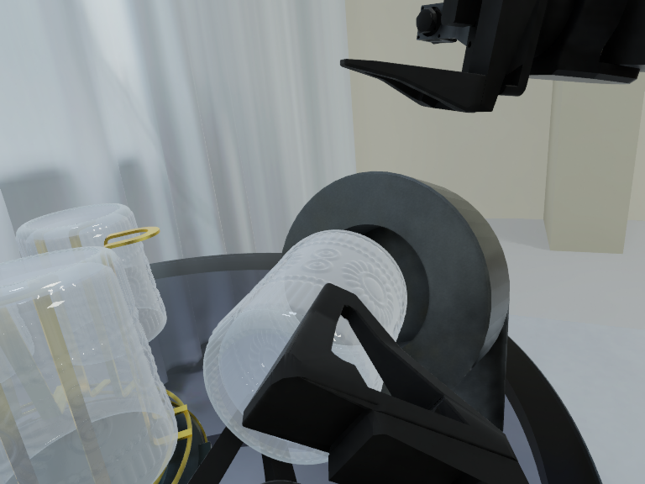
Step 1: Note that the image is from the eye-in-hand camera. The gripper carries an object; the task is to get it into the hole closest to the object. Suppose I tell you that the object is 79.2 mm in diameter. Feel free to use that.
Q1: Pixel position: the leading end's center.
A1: [341, 291]
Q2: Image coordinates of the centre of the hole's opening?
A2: [366, 289]
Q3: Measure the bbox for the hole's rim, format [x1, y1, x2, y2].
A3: [314, 224, 429, 355]
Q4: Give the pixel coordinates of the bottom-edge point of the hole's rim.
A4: [382, 355]
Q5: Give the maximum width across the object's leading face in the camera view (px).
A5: 131
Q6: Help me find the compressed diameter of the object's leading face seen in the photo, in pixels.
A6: 114
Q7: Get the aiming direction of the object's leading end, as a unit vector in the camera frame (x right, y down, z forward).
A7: [0.29, -0.30, 0.91]
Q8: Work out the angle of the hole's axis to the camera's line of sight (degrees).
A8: 30
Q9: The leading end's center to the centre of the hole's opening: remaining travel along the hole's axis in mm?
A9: 19.5 mm
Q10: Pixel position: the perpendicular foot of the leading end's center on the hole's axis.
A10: [350, 293]
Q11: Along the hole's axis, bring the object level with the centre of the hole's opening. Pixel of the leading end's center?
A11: [357, 287]
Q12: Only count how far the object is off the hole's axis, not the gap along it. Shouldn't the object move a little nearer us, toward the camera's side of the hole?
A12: Yes
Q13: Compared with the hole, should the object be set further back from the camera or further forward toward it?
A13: Further forward
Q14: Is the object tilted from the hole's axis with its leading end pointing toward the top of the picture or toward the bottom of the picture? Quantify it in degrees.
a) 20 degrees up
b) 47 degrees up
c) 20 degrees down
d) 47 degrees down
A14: a
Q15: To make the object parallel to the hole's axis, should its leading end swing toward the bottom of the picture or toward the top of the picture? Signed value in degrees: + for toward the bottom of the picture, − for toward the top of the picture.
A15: 20
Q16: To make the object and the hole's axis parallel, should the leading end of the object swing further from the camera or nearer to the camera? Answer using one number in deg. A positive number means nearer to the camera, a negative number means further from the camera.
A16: 13
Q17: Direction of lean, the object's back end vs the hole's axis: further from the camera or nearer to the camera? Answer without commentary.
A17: nearer
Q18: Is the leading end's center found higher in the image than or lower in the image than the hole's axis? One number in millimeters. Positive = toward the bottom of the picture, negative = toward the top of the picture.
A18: -2.2
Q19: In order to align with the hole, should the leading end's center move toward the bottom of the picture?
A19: yes
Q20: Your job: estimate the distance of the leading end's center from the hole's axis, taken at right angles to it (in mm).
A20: 6.2
